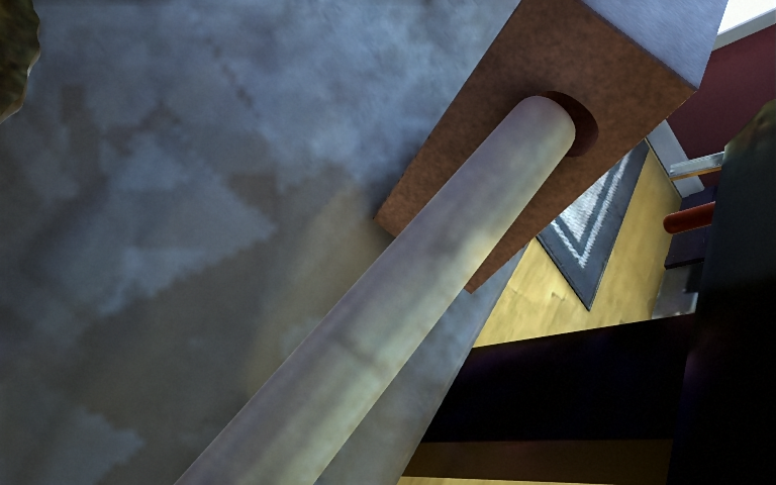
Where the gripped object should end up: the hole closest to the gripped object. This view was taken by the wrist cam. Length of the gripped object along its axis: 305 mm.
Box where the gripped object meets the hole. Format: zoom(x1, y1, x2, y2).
zoom(440, 0, 680, 240)
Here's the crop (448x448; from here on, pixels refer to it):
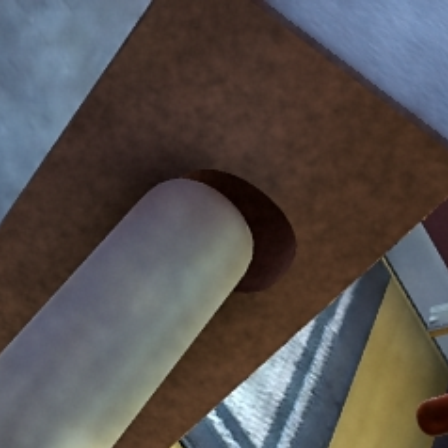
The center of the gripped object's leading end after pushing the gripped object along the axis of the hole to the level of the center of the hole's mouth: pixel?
[215, 206]
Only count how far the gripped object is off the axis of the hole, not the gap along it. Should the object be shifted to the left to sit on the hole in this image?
No
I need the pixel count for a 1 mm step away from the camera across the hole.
9.5
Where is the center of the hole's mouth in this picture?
[225, 232]
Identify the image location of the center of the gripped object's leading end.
[210, 214]
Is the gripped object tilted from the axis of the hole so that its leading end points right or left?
Right
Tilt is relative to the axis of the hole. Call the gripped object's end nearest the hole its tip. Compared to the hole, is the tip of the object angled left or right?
Right.
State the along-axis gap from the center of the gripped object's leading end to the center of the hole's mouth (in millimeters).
1 mm
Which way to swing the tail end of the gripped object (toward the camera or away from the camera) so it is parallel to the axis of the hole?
Toward
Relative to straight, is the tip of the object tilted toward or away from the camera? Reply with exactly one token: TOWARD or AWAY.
TOWARD
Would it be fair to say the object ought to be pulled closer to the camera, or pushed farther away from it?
pushed
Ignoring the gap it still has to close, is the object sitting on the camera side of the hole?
Yes
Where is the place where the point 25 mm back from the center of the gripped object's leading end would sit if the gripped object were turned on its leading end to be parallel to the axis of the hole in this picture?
[110, 378]
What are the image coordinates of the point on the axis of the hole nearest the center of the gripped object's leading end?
[221, 240]
